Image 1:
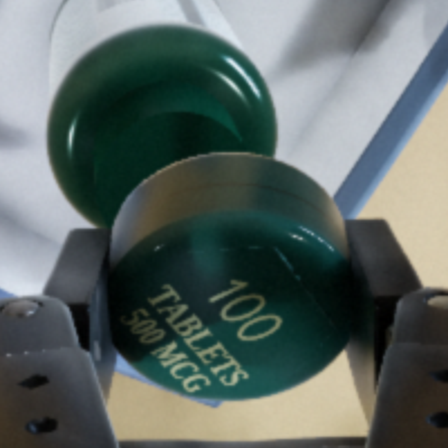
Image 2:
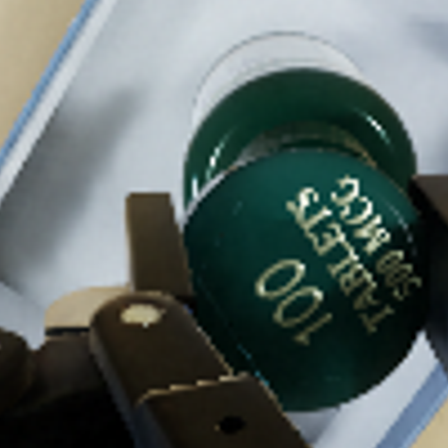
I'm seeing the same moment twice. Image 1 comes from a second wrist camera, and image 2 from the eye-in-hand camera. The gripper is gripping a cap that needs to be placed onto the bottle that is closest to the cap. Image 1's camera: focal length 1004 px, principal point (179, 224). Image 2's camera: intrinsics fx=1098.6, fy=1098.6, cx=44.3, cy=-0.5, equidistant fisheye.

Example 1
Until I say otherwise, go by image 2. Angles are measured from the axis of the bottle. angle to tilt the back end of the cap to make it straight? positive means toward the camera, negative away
-11°
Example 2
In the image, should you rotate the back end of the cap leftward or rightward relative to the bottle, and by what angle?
Leftward, 9°
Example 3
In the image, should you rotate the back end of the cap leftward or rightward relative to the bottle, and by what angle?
Leftward, 9°
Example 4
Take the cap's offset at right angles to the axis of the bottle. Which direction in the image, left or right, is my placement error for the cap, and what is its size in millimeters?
Left, 5.9 mm
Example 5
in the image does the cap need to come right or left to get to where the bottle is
right
